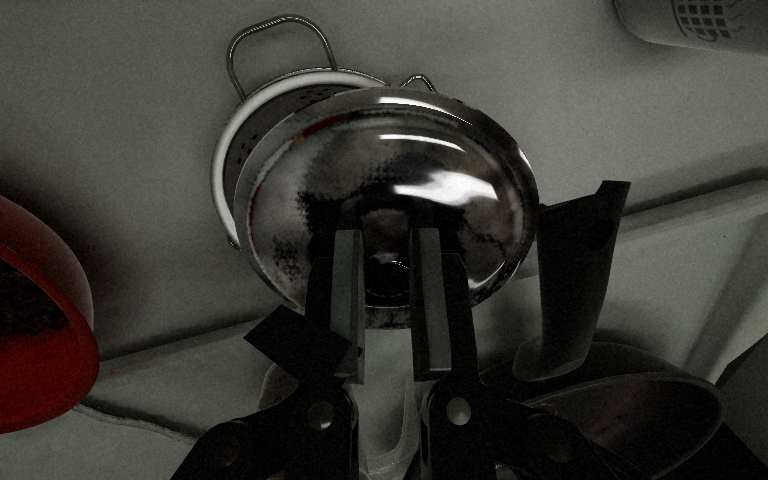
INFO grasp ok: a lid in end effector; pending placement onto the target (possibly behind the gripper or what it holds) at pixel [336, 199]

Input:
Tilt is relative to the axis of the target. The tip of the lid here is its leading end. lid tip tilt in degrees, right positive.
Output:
8
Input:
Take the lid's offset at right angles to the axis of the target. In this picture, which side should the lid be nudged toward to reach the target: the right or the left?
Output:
It should be nudged toward the left.
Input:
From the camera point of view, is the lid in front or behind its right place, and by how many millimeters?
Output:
In front, 3.4 mm
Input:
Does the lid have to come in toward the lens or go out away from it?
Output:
out
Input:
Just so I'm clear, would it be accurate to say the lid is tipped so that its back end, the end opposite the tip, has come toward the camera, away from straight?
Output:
No
